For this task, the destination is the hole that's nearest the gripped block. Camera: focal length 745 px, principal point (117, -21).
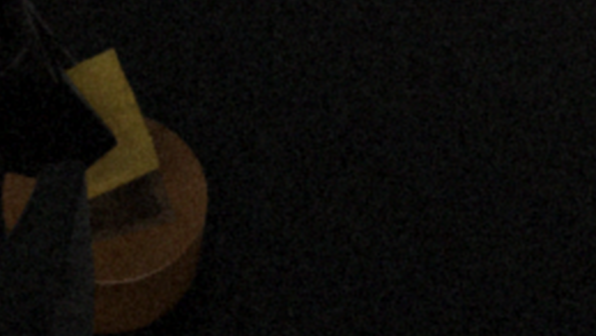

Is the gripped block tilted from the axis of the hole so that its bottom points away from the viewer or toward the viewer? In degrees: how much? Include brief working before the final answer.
Bottom at (104, 154)
10 mm back along its center line: (98, 137)
If it were straight, that would be at (104, 137)
The difference has a component of 0.1 px away from the viewer
At about 2.11 px/mm, that's 0.1 / 2.11 = 0.0 mm
Its top leans asin(0.0 / 10) = 0° that way
So: 0°
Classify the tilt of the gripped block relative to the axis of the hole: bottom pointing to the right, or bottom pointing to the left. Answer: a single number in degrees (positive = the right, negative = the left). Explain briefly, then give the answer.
Bottom at (104, 154)
10 mm back along its center line: (98, 137)
If it were straight, that would be at (104, 137)
The difference has a component of 6.6 px to the left
At about 2.67 px/mm, that's 6.6 / 2.67 = 2.5 mm
Its top leans asin(2.5 / 10) = 14° that way, so its bottom points to the right
So: 14
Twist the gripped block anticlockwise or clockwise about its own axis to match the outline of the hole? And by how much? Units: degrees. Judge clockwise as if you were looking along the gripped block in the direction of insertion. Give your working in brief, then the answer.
Across its bottom, its midline runs from (62, 172) to (145, 136)
Matched to the hole, that would run from (62, 171) to (145, 137)
So it's rolled about 2° anticlockwise
So: clockwise, 2°
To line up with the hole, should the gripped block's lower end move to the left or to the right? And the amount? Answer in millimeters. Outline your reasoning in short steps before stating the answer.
Bottom at (104, 154), hole at (105, 186)
Gap along the axis ≈ 17.5 mm
Pushed straight in, it lands at (104, 182)
Its miss has a component of 1.2 px to the left
Scale that way ≈ 2.52 px/mm
Offset = 1.2 / 2.52 = 0.5 mm
So: right, 0.5 mm
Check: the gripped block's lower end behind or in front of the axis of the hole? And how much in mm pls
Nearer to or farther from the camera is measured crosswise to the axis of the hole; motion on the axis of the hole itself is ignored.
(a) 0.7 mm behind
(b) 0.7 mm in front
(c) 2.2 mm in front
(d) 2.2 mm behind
d
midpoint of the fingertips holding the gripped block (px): (76, 118)
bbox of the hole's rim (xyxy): [48, 141, 165, 238]
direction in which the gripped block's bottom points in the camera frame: [0.23, 0.76, 0.61]
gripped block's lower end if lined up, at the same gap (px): (105, 159)
